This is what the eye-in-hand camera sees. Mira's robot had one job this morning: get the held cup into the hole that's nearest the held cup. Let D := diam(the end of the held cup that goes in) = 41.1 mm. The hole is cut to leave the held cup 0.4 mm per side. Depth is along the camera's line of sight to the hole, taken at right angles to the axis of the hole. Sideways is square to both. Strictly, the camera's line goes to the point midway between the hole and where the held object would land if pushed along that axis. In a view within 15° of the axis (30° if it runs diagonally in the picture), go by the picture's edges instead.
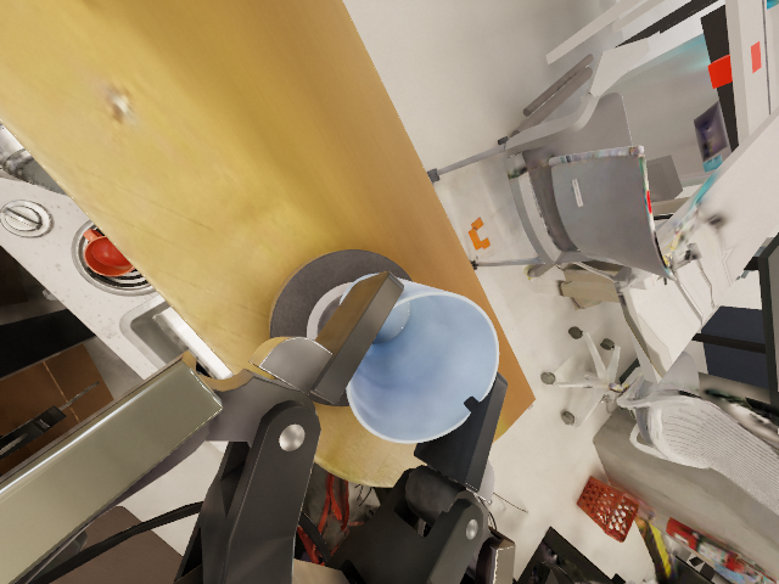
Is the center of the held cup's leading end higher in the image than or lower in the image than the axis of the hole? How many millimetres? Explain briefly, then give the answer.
Leading end at (375, 309), hole at (356, 329)
Gap along the axis ≈ 10.8 mm
Pushed straight in, it lands at (368, 306)
Its miss has a component of 26.2 px toward the top of the picture
Scale that way ≈ 1.85 px/mm
Offset = 26.2 / 1.85 = 14.2 mm
Answer: Higher, 14.2 mm
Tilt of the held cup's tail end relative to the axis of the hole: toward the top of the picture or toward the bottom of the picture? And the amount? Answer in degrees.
Down, 9 deg
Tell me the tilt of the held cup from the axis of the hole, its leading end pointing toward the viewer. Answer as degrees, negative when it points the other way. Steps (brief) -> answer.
If it were straight, the held cup would be seen about 23° from end-on
It's seen about 22° from end-on
Its tail end leans 23 - 22 = 1° toward the viewer, so its leading end points away from the viewer
Answer: -1
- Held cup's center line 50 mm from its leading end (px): (410, 349)
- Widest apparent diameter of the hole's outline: 78 px
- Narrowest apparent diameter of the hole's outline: 71 px
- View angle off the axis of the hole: 22 deg
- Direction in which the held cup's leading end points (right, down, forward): [-0.29, -0.22, 0.93]
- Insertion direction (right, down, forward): [-0.40, -0.10, 0.91]
